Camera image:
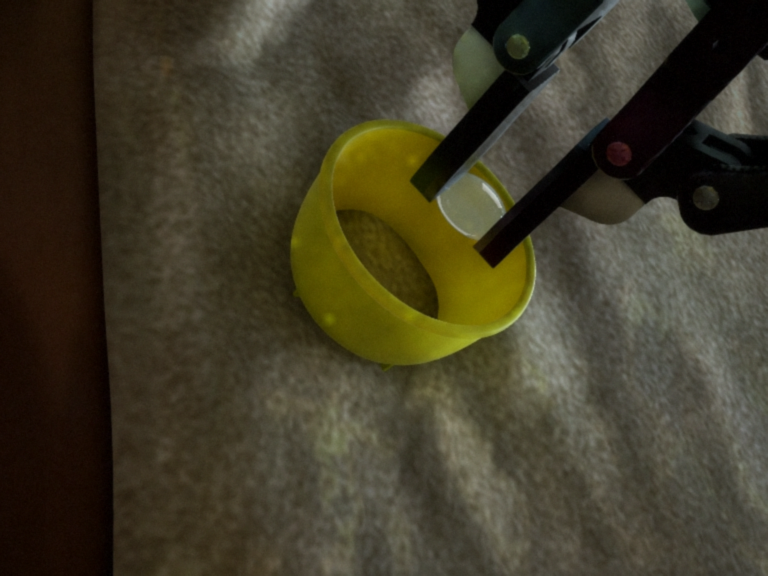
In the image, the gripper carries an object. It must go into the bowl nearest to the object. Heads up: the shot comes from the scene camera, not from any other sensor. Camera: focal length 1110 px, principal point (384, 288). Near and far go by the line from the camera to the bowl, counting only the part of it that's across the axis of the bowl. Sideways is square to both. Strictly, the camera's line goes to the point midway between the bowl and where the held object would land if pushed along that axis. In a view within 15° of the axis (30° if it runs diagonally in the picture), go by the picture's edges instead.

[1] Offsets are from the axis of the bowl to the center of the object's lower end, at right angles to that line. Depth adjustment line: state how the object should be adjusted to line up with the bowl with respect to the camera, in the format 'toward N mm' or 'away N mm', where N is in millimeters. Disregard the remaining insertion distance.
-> toward 6 mm
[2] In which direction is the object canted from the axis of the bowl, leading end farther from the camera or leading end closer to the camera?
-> closer
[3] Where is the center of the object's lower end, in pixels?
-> (463, 214)
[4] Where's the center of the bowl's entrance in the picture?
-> (435, 221)
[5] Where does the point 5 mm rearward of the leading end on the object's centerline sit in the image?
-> (476, 201)
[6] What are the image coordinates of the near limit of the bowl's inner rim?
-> (375, 277)
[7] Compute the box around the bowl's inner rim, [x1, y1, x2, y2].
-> [333, 126, 528, 323]
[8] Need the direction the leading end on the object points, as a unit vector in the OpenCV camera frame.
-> [-0.56, 0.57, 0.60]
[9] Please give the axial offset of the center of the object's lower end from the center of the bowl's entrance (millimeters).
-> 2
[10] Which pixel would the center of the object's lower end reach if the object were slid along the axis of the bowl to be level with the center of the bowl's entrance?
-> (457, 219)
